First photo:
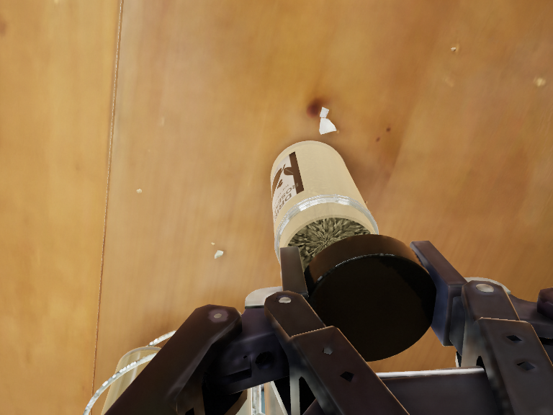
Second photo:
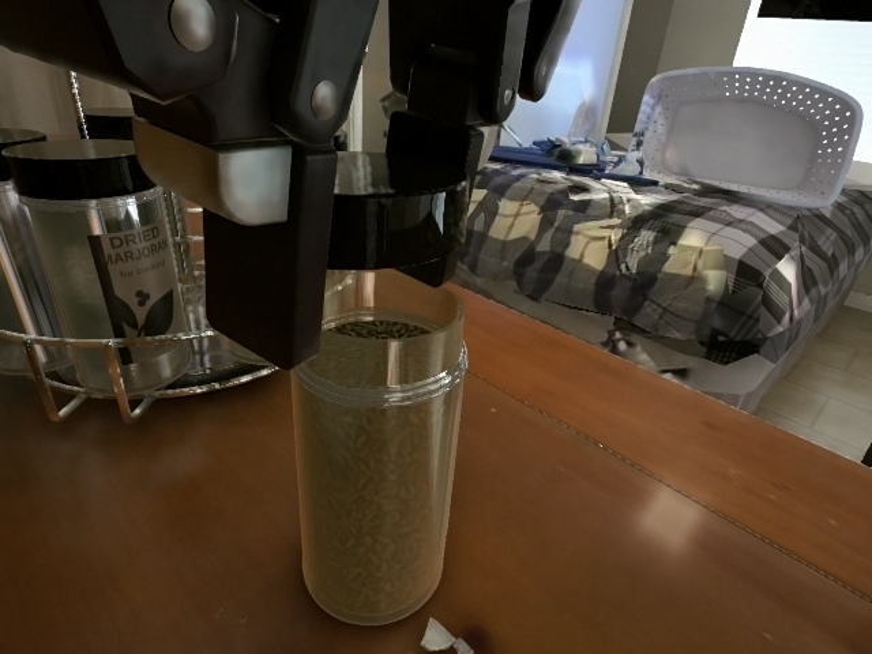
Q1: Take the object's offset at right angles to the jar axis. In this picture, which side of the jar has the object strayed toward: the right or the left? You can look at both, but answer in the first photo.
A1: It has strayed toward the right.
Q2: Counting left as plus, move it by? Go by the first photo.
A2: 7.5 mm
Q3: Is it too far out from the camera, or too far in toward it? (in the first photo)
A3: Too far out from the camera, 3.1 mm.
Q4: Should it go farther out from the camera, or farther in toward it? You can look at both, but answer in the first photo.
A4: Farther in toward the camera, 3.1 mm.
